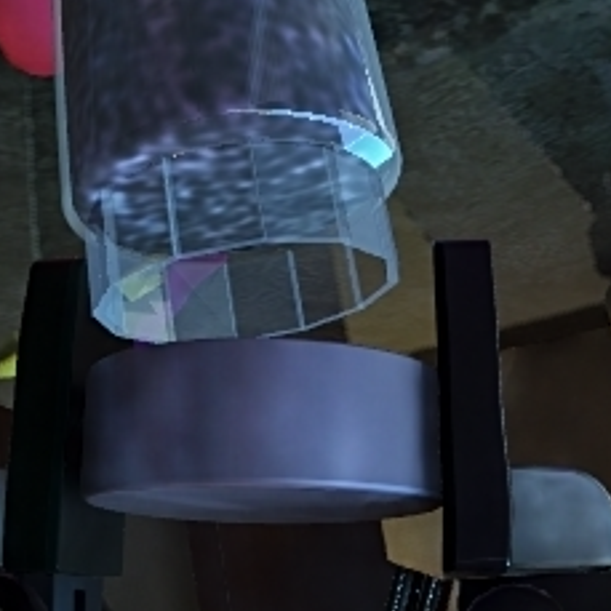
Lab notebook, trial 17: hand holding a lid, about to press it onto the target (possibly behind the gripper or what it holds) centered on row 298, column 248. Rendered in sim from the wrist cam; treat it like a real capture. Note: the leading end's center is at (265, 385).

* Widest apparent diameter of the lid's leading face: 356 px
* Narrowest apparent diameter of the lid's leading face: 82 px
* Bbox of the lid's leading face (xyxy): [87, 336, 443, 419]
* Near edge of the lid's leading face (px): (258, 336)
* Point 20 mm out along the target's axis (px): (275, 464)
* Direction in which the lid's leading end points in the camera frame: [0.01, -0.94, 0.34]
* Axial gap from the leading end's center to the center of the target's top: 9.6 mm
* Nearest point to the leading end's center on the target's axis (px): (260, 376)
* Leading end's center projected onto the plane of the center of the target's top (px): (253, 310)
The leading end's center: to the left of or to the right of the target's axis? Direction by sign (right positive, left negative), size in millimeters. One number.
0.4
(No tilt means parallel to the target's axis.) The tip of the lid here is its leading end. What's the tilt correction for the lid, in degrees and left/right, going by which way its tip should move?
9.7° left
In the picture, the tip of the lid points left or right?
right
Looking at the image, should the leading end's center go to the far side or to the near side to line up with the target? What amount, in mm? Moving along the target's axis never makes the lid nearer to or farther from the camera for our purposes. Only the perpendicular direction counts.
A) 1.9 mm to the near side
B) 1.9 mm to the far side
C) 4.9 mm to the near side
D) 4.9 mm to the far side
C
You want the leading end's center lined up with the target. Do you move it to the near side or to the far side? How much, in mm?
Near side, 4.9 mm
